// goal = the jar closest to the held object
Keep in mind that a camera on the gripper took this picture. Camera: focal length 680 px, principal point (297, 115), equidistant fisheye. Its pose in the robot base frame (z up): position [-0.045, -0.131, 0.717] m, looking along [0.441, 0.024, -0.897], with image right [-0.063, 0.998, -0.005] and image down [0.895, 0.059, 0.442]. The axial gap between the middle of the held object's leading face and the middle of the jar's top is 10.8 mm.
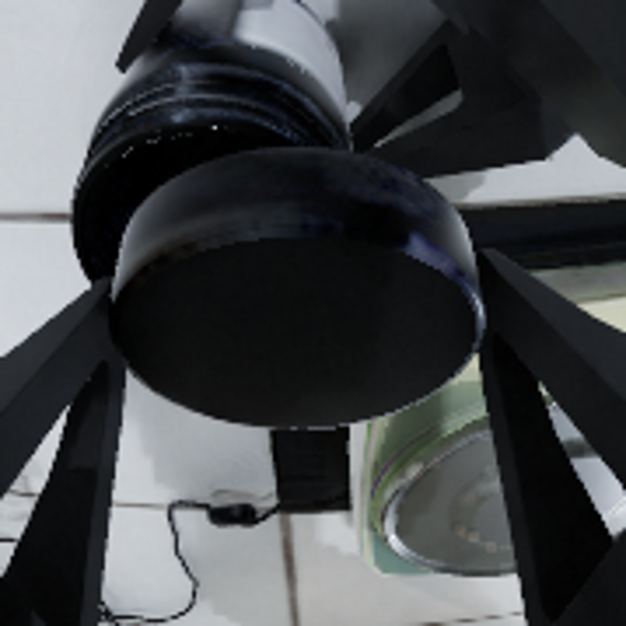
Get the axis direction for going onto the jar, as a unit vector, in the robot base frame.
[0.00, 0.00, -1.00]
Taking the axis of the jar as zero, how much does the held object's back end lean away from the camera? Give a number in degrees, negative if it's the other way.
11.6
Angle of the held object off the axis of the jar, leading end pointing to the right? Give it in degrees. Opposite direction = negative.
-2.7
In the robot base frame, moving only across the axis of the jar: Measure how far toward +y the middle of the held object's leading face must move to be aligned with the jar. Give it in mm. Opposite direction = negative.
-17.9
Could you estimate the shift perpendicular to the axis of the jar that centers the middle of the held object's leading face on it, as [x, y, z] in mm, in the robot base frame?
[3.9, -17.9, 0.0]
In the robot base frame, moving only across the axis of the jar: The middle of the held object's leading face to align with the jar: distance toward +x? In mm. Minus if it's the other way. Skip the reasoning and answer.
3.9
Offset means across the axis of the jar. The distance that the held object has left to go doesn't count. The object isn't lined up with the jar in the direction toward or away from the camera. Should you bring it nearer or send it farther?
Farther
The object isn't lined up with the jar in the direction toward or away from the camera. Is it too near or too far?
Too near
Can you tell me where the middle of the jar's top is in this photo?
(206, 252)
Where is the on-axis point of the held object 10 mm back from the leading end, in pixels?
(297, 321)
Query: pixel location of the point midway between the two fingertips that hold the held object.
(297, 294)
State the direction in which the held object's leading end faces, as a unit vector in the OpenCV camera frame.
[-0.02, -0.62, 0.79]
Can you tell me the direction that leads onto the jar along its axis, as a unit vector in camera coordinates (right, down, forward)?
[0.00, -0.44, 0.90]
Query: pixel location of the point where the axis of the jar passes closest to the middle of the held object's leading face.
(200, 286)
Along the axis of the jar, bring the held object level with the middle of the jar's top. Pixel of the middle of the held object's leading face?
(296, 242)
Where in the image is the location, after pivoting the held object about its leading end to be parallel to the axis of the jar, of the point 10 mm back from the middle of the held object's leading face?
(296, 313)
